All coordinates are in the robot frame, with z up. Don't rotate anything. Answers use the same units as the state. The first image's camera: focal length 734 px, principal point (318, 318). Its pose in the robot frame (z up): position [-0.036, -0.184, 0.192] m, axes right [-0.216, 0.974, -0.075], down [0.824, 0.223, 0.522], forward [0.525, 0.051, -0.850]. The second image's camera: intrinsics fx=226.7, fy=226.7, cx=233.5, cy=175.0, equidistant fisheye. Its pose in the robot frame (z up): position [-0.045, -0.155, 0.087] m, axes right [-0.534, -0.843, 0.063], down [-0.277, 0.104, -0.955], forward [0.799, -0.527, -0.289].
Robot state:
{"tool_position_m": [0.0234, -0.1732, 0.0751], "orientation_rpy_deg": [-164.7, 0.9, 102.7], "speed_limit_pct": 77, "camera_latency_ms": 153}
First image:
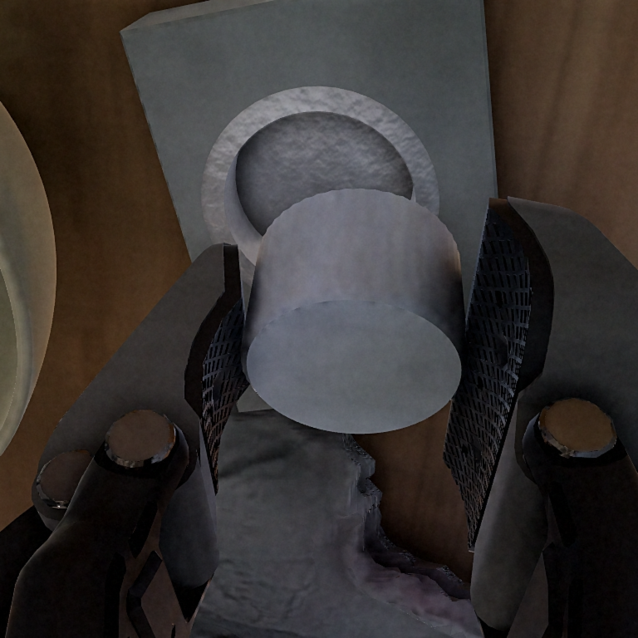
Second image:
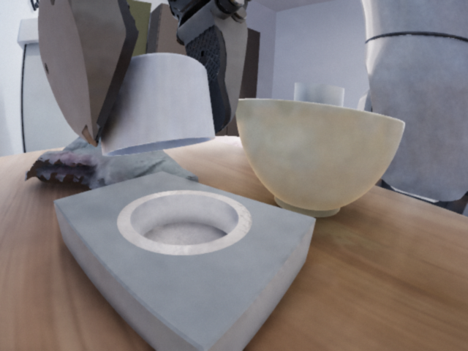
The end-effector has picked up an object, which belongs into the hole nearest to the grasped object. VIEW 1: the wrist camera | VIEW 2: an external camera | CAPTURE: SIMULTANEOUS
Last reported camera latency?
153 ms
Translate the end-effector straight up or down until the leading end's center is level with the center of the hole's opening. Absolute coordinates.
[0.0234, -0.1732, 0.0491]
